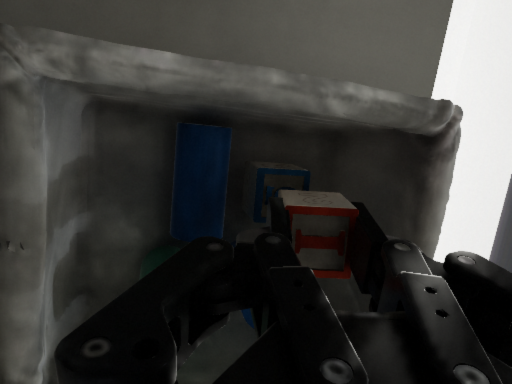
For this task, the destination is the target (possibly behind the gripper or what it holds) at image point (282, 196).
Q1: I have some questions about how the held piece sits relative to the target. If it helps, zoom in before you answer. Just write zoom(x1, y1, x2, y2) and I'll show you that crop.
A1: zoom(200, 130, 370, 300)
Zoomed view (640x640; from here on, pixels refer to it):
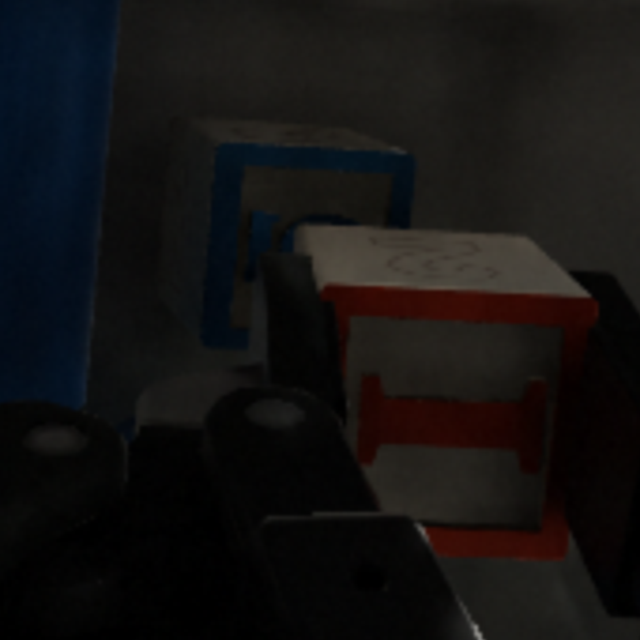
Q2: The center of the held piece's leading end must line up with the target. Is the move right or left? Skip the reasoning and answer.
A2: Left
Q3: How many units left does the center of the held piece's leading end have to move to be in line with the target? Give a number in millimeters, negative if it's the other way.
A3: 3.9
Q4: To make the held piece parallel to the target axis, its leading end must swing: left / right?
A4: Left
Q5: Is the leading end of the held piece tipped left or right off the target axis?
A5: Right
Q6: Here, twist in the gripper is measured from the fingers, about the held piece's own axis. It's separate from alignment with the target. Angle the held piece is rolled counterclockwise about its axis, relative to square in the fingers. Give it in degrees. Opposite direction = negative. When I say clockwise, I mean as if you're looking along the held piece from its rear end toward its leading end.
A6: 0
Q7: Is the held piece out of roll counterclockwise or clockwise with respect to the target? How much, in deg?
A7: Counterclockwise, 2°
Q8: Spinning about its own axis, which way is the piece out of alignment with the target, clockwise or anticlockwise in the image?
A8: It's out anticlockwise.
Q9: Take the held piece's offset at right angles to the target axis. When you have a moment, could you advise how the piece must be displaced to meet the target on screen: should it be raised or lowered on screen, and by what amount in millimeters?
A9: Raised, 6.9 mm
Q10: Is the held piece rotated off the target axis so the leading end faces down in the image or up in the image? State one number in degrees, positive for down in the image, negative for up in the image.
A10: -2
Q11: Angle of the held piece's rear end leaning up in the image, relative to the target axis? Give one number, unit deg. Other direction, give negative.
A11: -2
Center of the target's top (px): [309, 250]
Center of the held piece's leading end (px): [402, 344]
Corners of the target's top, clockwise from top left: [216, 140], [419, 151], [397, 354], [198, 349]
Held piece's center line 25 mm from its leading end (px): [437, 413]
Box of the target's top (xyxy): [198, 140, 419, 354]
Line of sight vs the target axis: 21°
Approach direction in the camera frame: [-0.24, -0.19, 0.95]
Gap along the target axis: 26.5 mm
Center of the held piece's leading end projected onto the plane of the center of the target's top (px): [335, 296]
